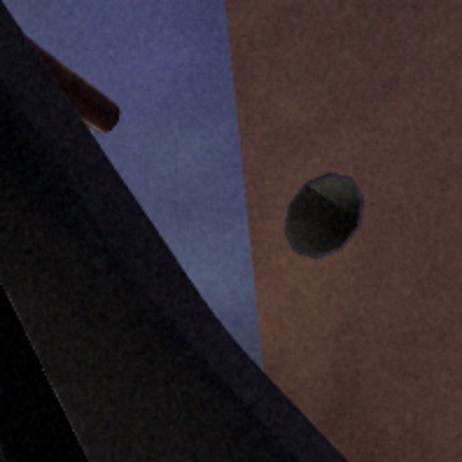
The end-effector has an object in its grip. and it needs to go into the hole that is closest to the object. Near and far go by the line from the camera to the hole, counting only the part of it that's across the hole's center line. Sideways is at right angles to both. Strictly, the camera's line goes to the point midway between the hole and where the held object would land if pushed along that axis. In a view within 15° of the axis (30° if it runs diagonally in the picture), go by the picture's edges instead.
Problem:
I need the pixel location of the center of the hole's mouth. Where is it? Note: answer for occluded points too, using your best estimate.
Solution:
x=323, y=215
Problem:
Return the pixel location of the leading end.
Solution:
x=106, y=118
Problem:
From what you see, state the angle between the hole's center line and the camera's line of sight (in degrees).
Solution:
41.7 degrees
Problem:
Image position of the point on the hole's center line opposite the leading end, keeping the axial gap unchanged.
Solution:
x=134, y=80
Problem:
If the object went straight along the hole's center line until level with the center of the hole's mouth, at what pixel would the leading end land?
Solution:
x=297, y=248
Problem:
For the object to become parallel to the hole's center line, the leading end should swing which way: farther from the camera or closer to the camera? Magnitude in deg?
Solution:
Closer, 3.2 degrees
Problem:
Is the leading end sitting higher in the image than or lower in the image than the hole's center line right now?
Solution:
Lower
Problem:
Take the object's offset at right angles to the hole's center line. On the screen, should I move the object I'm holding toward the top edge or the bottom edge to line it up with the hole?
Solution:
top
